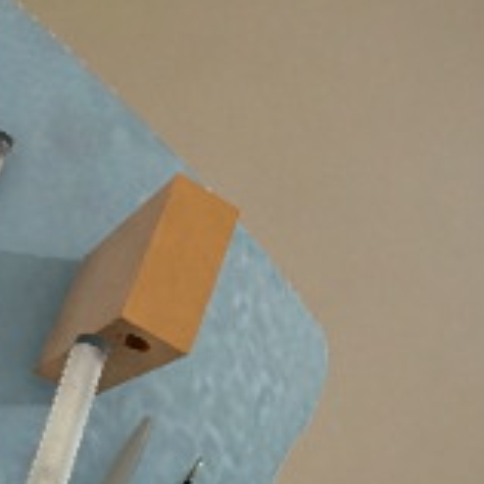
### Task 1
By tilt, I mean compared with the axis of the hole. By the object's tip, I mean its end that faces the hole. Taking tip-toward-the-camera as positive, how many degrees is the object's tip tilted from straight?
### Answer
-13 degrees
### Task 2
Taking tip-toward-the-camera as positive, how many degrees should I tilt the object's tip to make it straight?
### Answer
13 degrees
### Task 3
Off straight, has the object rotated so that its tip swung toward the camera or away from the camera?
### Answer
Away from the camera
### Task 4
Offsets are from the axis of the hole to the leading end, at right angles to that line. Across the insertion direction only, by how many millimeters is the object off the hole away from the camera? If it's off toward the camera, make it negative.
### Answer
-6.2 mm
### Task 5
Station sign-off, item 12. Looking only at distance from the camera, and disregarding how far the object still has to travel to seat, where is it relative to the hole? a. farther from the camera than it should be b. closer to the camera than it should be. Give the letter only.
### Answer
b
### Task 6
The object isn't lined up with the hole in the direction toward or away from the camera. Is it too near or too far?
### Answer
Too near
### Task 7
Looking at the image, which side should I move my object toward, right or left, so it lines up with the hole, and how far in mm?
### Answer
Right, 9.7 mm
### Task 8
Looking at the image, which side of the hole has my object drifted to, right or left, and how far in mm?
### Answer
Left, 9.7 mm
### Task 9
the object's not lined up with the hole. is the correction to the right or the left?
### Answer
to the right
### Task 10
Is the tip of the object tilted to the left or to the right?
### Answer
The tip is tilted to the left.
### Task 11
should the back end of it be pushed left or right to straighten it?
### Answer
left
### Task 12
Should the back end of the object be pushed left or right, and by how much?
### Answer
Left, 5°
